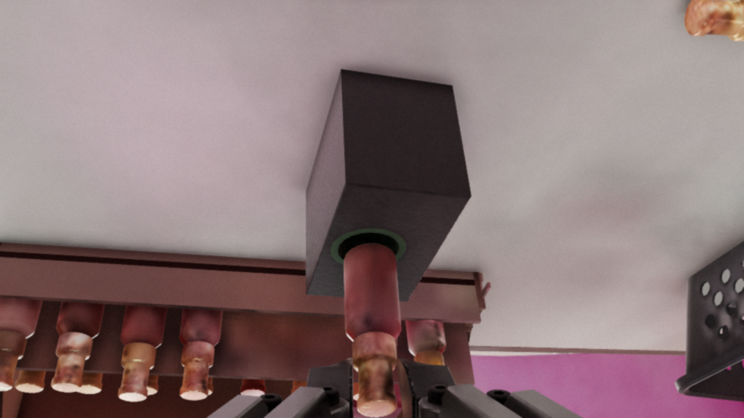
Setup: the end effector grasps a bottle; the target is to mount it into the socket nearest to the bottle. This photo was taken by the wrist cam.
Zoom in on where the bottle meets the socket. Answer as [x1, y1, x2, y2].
[230, 148, 500, 418]
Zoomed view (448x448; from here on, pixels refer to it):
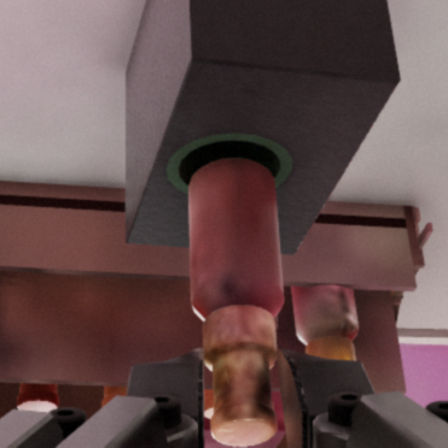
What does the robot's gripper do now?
Swing the bottle's tail end 3° away from the camera, pivoting on its leading end. Shift the bottle 1.7 mm towards the camera. Then guide it straight in.
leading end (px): [231, 179]
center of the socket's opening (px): [229, 168]
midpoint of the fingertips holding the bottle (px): [240, 359]
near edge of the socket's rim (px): [227, 140]
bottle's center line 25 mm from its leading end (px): [237, 279]
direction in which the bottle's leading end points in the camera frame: [-0.05, -0.78, 0.62]
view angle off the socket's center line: 58°
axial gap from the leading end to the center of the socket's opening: 1.8 mm
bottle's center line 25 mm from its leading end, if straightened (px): [238, 282]
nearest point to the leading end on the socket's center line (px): [229, 175]
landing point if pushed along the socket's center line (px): [231, 172]
